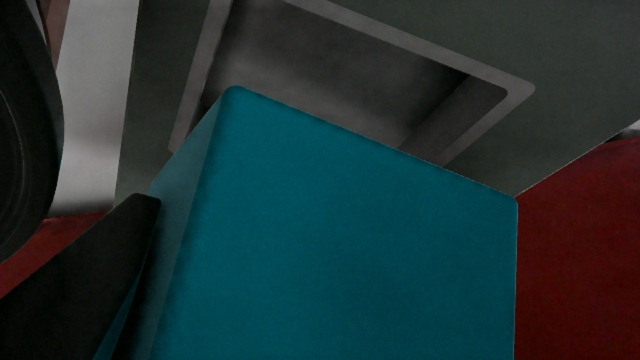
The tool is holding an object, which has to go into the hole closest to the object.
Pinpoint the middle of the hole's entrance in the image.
(322, 124)
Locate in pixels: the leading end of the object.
(311, 185)
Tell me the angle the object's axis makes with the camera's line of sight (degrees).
69.0°
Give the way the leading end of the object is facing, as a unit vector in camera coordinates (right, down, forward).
[0.19, -0.91, 0.37]
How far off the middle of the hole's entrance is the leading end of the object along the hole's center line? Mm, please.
14 mm
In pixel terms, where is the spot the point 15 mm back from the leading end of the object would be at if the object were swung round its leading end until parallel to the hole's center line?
(293, 277)
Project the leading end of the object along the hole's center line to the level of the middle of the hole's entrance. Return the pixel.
(325, 113)
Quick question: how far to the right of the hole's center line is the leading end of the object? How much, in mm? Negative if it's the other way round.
0
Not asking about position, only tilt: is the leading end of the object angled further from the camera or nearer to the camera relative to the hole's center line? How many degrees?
nearer, 10.6°
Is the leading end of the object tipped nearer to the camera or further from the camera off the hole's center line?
nearer
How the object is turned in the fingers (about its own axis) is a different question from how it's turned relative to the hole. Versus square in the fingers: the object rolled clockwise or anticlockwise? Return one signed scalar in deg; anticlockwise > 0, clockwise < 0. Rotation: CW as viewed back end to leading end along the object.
-7.2
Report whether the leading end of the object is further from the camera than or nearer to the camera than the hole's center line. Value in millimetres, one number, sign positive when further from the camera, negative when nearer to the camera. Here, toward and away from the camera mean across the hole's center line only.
-3
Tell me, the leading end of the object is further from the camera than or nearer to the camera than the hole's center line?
nearer
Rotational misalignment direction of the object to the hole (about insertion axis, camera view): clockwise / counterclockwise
clockwise
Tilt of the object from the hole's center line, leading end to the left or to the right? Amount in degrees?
right, 1.0°
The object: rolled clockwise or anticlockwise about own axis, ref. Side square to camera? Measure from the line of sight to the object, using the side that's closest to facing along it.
clockwise
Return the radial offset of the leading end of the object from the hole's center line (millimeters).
3 mm
